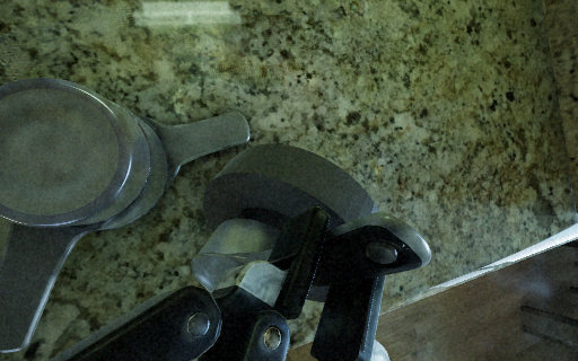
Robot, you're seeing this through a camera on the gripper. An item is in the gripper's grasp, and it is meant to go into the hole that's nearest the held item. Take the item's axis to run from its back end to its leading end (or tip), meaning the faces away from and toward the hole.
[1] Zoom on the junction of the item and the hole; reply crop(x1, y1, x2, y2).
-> crop(170, 110, 380, 320)
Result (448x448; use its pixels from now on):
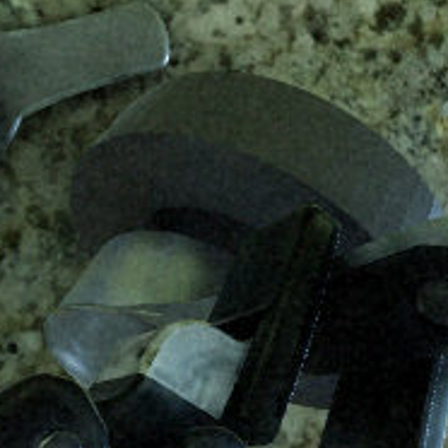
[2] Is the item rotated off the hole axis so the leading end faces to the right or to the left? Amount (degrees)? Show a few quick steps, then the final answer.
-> Leading end at (193, 293)
10 mm back along its center line: (178, 325)
If it were straight, that would be at (174, 322)
The difference has a component of 4.9 px to the right
At about 3.88 px/mm, that's 4.9 / 3.88 = 1.3 mm
Its back end leans asin(1.3 / 10) = 7° that way, so its leading end points to the left
So: Left, 7 deg
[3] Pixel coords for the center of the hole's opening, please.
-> (231, 291)
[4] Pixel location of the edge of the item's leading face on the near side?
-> (220, 245)
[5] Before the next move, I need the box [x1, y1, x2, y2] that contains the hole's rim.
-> [134, 206, 339, 364]
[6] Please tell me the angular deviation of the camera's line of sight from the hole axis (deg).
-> 61 deg
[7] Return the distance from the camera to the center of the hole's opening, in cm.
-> 17.8 cm
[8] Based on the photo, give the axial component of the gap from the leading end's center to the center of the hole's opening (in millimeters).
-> 6.3 mm
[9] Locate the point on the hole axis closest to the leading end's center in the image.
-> (220, 309)
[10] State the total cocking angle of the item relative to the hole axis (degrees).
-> 7 deg
